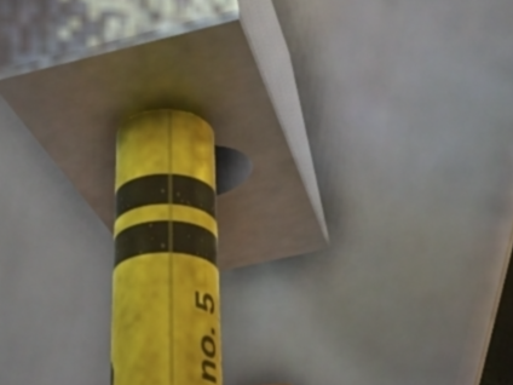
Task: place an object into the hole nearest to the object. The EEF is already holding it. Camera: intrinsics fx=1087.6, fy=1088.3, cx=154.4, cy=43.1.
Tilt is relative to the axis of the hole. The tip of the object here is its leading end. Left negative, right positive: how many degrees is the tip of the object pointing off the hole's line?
6°
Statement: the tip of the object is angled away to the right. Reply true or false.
true
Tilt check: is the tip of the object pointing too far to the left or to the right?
right
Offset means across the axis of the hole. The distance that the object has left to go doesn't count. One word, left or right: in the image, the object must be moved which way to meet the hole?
right
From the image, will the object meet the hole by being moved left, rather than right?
No
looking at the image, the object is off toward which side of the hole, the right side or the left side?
the left side
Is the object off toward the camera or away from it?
toward
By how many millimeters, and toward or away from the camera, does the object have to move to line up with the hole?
9.3 mm away from the camera.
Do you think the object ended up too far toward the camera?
Yes
